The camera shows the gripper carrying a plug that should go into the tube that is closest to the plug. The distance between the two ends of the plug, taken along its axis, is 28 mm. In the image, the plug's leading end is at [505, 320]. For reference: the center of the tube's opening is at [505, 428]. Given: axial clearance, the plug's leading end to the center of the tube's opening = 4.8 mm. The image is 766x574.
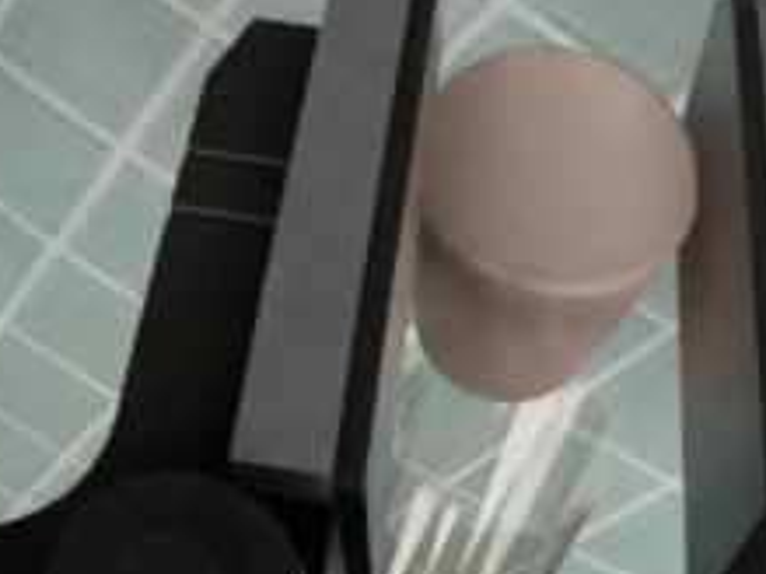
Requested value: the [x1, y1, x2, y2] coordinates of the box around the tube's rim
[404, 347, 603, 515]
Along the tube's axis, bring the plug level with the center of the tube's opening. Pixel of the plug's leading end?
[493, 352]
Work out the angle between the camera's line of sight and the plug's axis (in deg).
24
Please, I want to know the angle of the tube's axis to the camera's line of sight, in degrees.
35
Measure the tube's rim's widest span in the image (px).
204
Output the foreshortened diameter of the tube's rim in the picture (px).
161
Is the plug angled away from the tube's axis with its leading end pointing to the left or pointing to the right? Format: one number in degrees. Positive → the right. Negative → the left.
0
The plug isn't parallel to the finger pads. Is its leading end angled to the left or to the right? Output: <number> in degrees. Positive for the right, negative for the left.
-4
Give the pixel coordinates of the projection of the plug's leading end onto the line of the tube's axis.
[517, 398]
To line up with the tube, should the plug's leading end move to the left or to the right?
right
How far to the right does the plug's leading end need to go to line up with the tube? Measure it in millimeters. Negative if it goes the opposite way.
3.3
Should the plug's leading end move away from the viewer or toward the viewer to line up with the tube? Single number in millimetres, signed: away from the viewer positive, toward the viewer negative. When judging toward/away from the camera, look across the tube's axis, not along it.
-7.2
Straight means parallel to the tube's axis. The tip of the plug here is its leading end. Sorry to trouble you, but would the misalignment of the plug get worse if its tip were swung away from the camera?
Yes
